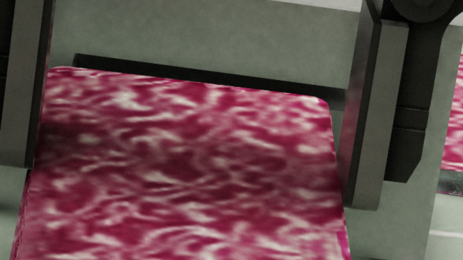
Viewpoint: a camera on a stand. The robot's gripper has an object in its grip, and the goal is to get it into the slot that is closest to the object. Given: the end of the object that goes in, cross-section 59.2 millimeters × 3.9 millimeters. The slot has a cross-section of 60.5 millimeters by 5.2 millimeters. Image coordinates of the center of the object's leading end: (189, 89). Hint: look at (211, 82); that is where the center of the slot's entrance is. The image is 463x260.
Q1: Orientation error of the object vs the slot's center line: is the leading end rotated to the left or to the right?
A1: left
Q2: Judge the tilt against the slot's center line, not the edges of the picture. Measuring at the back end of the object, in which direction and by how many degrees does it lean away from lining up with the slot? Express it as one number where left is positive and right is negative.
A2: -3°
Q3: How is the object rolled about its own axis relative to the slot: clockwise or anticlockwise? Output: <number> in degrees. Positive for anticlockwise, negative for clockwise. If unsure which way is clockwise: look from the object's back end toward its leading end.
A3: -1
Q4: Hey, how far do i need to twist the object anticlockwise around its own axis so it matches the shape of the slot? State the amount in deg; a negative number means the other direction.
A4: +1
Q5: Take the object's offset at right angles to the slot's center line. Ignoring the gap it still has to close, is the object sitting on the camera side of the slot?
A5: Yes
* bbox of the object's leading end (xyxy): [55, 63, 319, 113]
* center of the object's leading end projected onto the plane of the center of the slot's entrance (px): (193, 63)
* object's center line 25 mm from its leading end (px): (188, 141)
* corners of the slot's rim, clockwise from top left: (72, 52), (350, 89), (347, 112), (70, 75)
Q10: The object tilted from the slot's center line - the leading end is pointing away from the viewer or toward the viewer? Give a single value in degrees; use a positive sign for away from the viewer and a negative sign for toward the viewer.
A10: -3
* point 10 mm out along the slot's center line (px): (209, 99)
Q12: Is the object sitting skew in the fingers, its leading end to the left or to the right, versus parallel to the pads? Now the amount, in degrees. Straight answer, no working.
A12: 0°
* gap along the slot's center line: 16 mm
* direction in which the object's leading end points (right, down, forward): [-0.06, -0.40, 0.92]
